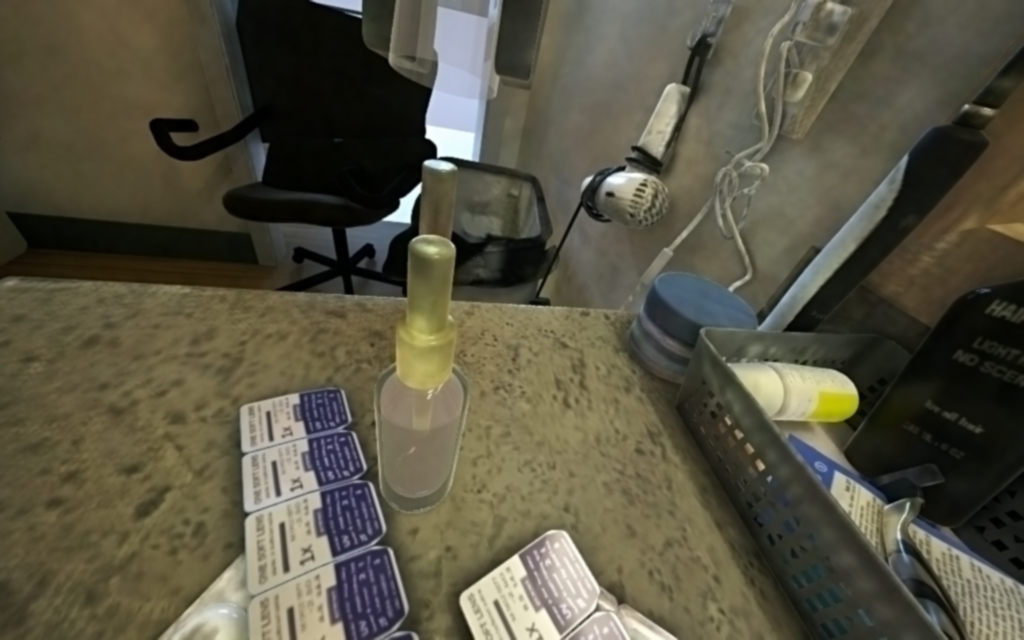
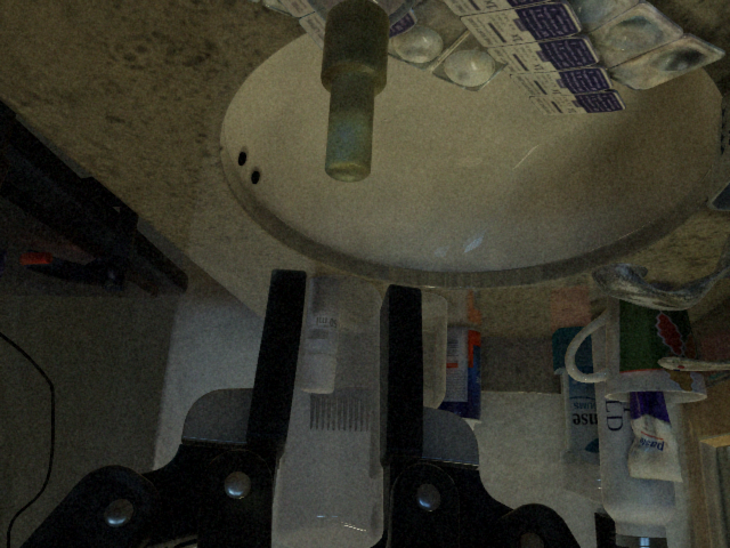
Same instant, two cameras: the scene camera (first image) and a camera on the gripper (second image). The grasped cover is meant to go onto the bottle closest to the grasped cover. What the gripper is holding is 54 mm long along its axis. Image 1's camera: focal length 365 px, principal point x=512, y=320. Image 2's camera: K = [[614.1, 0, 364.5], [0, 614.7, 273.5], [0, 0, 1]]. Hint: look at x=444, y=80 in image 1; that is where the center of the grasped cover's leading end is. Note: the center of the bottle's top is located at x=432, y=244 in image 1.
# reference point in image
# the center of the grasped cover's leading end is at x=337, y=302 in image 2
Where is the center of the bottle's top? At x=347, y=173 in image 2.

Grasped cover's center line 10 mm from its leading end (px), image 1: x=453, y=22
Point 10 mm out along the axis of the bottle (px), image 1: x=435, y=207
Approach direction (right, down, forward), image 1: [-0.19, 0.76, 0.62]
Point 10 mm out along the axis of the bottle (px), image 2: x=344, y=208
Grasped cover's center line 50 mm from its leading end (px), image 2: x=329, y=515
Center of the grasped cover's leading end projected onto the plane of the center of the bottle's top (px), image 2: x=347, y=168
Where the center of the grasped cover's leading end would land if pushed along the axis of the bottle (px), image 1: x=434, y=239
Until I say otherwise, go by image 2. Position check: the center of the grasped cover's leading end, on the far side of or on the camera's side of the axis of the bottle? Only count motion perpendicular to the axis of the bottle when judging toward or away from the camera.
Camera's side
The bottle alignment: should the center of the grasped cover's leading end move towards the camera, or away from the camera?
Away
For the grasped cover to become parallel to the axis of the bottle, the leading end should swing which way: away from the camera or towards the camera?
Towards
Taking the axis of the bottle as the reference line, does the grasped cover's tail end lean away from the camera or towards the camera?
Towards
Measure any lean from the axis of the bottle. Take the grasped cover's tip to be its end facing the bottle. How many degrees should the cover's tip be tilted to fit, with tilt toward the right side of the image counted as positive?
2°
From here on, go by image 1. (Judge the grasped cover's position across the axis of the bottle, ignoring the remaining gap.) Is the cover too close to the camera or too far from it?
Too far
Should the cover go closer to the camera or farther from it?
Closer
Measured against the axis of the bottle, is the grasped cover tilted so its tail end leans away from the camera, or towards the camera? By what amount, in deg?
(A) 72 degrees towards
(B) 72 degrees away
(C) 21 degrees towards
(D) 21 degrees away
D
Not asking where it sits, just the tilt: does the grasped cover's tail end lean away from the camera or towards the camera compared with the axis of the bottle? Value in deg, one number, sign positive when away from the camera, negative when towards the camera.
21
